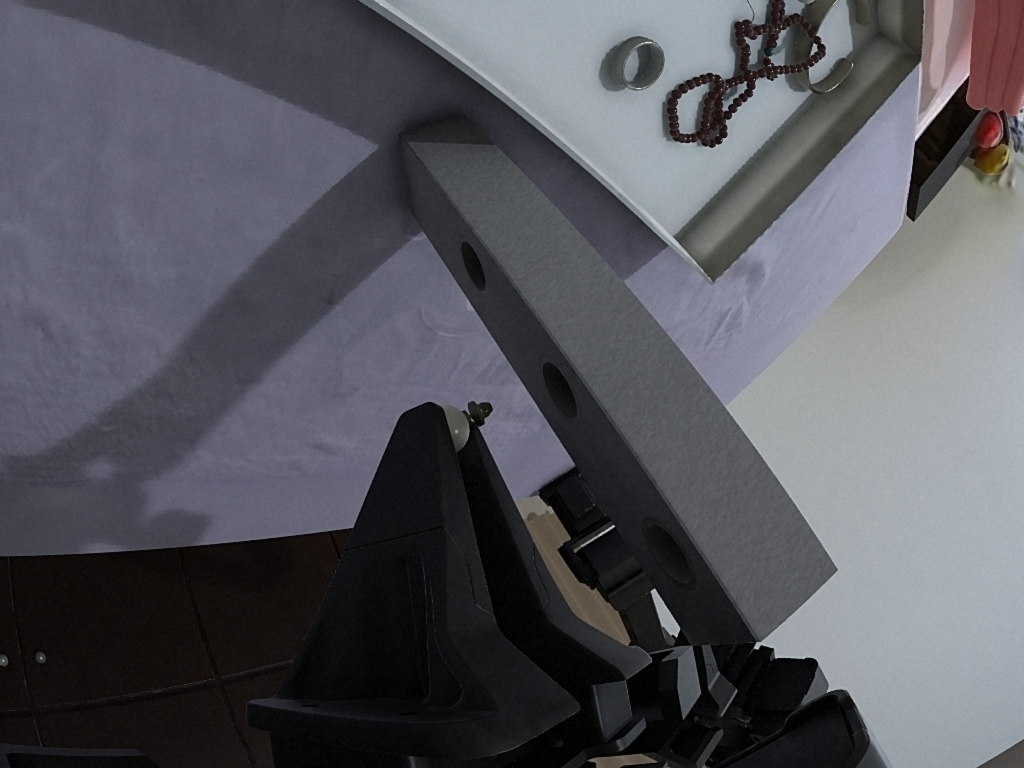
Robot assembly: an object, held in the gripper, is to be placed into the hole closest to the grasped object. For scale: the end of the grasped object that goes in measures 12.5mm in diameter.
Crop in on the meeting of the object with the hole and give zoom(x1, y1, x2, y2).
zoom(370, 280, 580, 490)
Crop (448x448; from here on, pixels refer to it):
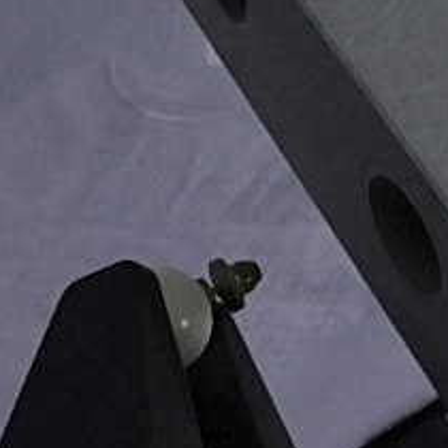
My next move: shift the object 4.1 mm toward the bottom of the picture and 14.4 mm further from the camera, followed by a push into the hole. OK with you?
Not yet. That move goes the wrong way. Tilt the object's rear end 7.9° further from the camera, pivoting on its leading end. Move the object 4.1 mm toward the bottom of the picture and 14.4 mm nearer to the camera. Then slide it straight in.
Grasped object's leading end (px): [258, 269]
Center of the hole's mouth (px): [404, 237]
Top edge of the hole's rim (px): [373, 175]
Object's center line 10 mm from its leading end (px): [185, 305]
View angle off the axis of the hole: 70.8°
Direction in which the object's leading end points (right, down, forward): [0.83, -0.40, 0.38]
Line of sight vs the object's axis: 70.7°
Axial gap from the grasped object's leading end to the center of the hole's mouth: 13.3 mm
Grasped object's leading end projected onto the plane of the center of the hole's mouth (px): [354, 222]
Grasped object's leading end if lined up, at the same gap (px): [298, 290]
